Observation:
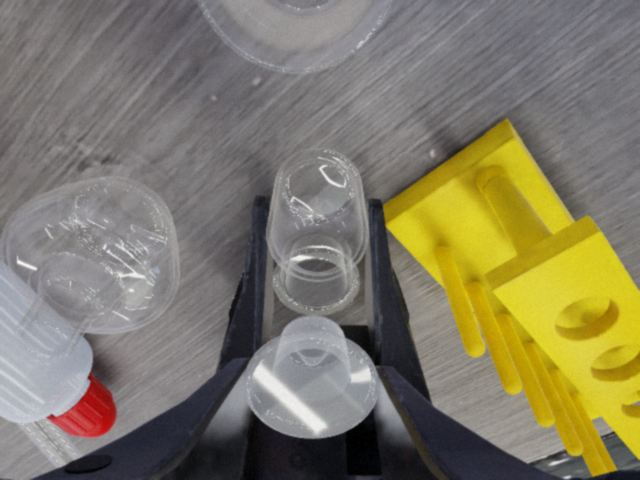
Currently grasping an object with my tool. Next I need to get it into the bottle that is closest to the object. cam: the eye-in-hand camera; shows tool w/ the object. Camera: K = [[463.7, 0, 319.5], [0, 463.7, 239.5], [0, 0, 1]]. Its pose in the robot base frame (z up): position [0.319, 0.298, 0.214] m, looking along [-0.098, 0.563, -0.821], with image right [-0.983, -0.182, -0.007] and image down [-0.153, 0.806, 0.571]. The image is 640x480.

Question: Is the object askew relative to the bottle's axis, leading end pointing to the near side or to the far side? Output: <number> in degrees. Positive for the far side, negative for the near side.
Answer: +9
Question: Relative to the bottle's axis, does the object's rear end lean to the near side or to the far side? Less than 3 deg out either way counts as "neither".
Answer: near side
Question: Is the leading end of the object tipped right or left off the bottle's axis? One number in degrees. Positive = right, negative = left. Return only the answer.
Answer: 0
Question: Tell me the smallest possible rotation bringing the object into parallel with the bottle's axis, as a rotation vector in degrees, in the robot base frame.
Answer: [-9, -2, 0]
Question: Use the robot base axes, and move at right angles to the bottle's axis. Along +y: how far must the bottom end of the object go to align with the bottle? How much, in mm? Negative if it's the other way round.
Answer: +0.3
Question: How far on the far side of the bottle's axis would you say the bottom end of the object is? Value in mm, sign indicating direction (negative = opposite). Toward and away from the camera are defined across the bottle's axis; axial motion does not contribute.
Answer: -0.4
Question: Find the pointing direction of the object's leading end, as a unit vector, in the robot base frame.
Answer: [-0.03, 0.16, -0.99]
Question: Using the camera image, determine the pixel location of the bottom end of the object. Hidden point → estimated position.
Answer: (312, 342)
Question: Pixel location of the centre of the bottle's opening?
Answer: (316, 285)
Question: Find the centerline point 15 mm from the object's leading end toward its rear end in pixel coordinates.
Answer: (311, 373)
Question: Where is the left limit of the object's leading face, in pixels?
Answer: (280, 341)
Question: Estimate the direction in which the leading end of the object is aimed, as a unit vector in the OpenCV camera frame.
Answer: [0.01, -0.43, 0.90]
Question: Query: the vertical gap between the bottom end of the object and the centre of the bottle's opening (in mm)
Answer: 29.1
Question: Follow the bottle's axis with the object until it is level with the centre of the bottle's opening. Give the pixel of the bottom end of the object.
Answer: (314, 284)
